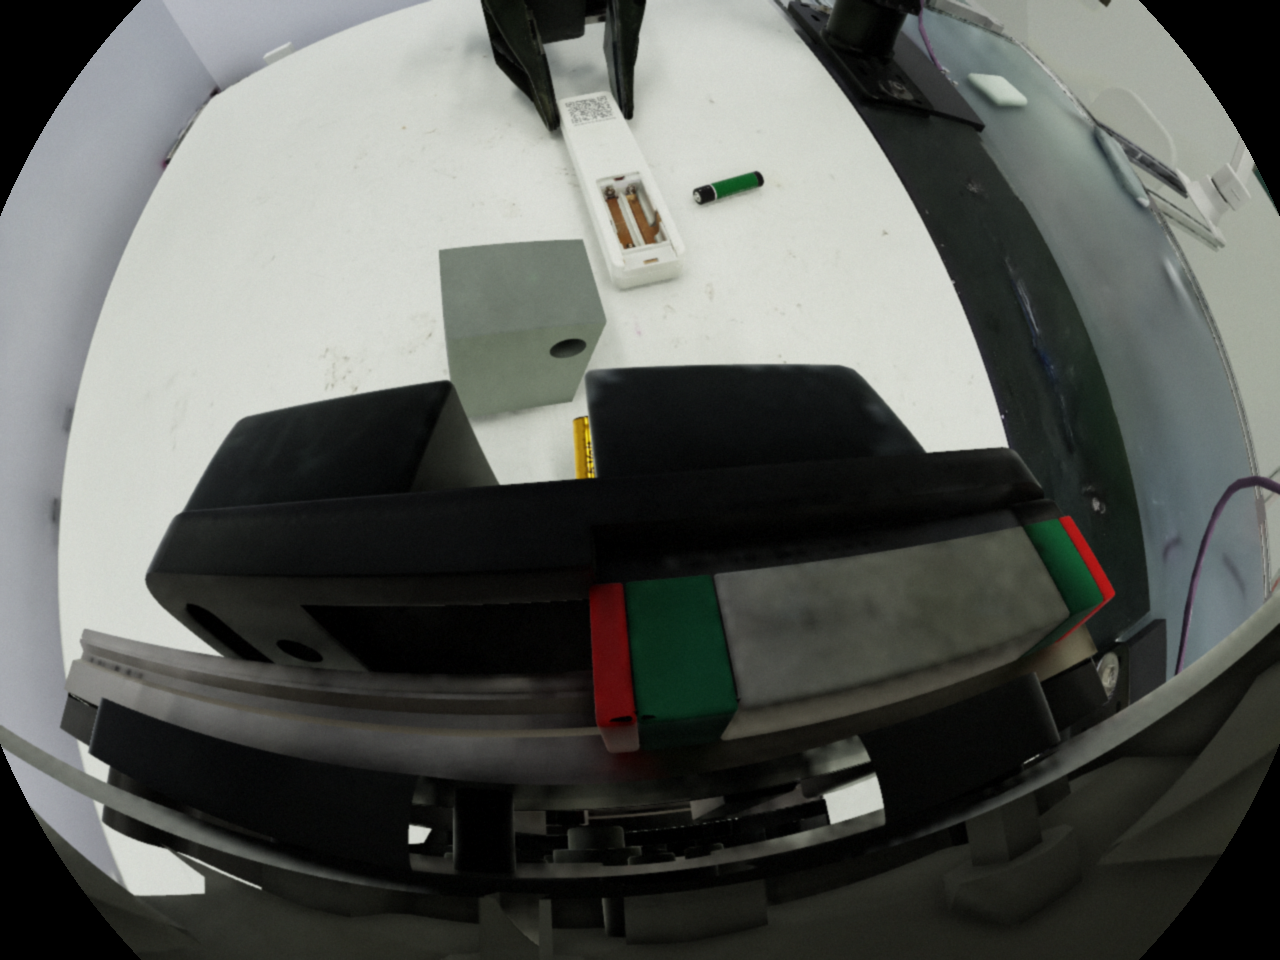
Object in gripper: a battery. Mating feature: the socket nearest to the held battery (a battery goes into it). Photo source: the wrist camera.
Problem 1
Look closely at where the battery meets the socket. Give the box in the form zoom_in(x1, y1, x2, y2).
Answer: zoom_in(470, 310, 660, 500)
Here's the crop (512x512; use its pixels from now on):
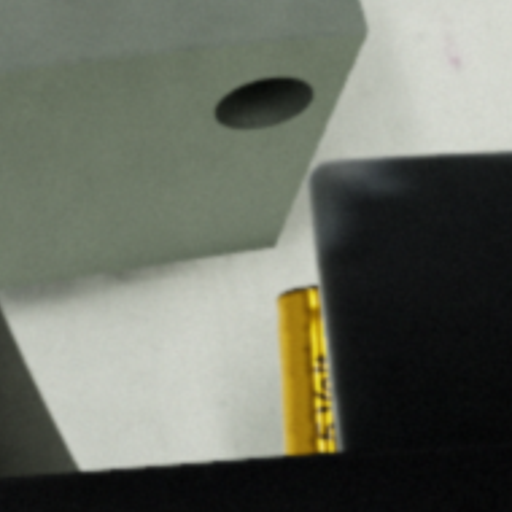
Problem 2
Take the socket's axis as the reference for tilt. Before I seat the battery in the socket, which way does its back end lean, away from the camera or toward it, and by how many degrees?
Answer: Away from the camera, by 6 degrees.
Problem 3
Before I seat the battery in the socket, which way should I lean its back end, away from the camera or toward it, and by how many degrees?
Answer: Toward the camera, by 6 degrees.
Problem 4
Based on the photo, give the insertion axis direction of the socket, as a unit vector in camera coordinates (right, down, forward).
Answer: [-0.26, -0.95, 0.19]
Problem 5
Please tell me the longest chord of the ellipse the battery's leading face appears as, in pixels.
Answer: 83 px
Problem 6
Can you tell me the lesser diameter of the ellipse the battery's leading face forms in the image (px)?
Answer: 20 px
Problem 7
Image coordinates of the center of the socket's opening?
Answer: (264, 104)
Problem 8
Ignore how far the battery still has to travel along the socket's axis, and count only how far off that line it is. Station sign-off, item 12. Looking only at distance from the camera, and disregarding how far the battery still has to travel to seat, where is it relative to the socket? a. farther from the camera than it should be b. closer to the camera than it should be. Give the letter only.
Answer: a
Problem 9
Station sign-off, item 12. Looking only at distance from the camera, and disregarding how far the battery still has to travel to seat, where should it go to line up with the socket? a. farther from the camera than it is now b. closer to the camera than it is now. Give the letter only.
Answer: b
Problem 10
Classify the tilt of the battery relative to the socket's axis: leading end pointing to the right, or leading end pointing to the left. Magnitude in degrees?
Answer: right, 11°
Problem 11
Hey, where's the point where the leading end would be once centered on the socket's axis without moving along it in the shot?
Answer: (310, 288)
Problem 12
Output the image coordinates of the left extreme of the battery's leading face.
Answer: (275, 297)
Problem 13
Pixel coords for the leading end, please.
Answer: (316, 294)
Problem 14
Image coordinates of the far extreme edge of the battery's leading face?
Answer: (319, 303)
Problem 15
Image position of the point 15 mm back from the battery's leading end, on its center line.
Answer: (323, 414)
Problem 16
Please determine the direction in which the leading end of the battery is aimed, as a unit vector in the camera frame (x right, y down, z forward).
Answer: [-0.07, -0.99, 0.11]
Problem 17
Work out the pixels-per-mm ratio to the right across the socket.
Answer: 7.8
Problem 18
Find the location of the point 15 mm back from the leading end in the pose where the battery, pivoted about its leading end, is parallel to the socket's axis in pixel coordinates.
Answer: (346, 407)
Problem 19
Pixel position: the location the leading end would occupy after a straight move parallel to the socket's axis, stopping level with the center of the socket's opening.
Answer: (270, 111)
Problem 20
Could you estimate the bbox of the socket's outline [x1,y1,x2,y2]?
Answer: [214, 77, 313, 129]
